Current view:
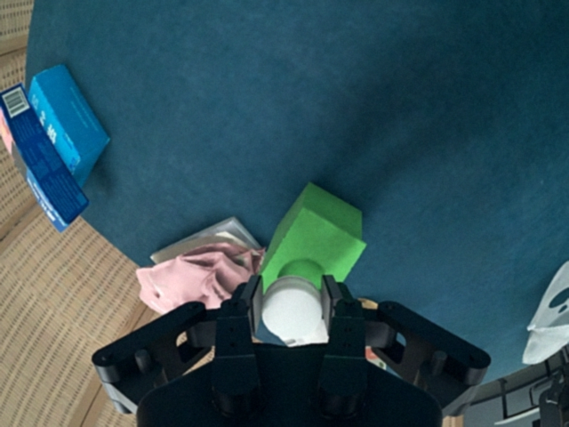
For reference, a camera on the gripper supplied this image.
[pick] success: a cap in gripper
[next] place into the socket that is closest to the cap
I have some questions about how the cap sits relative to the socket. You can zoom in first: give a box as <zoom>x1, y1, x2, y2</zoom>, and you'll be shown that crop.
<zoom>230, 230, 340, 340</zoom>
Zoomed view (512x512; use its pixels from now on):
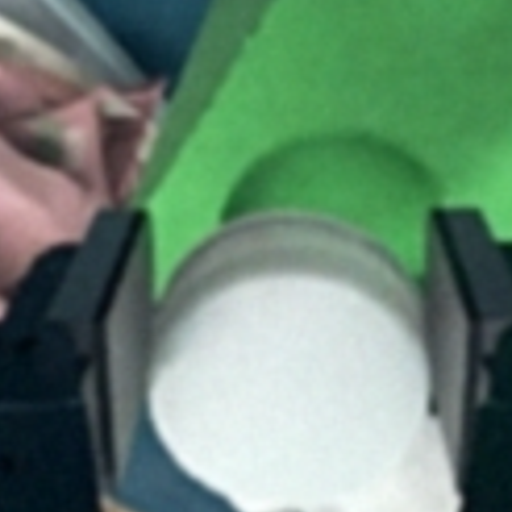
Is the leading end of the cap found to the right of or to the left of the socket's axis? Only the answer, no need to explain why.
Left
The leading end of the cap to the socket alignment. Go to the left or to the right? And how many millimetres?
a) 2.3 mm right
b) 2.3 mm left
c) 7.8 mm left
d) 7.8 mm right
d
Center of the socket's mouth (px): (335, 240)
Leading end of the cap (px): (289, 333)
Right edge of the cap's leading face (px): (424, 325)
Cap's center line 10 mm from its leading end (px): (289, 365)
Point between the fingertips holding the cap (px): (288, 294)
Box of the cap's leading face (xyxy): [155, 208, 424, 447]
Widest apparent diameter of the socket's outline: 237 px
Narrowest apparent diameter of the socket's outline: 216 px
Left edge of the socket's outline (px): (217, 246)
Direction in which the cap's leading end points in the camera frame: [0.03, -0.09, 1.00]
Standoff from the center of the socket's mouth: 31.4 mm
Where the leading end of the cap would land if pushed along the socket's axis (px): (289, 251)
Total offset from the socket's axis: 7.9 mm
